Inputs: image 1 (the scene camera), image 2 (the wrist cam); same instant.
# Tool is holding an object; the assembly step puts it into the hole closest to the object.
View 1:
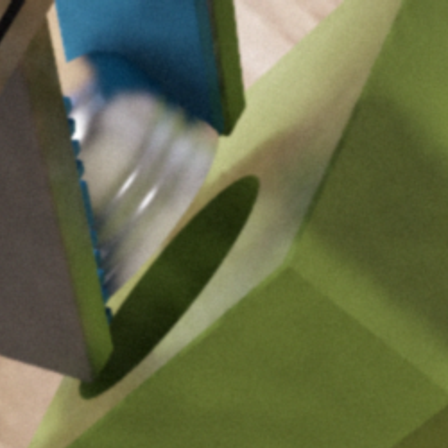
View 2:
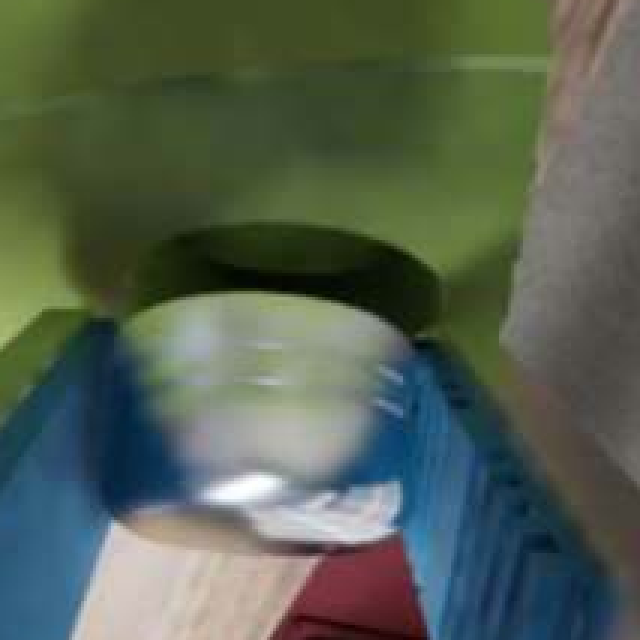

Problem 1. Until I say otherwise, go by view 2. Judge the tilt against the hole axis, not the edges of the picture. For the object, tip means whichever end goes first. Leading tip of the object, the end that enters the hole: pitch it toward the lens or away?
Toward the lens
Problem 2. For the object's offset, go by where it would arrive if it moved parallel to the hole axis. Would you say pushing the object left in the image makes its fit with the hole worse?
Yes
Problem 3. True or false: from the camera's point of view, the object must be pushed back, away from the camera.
True
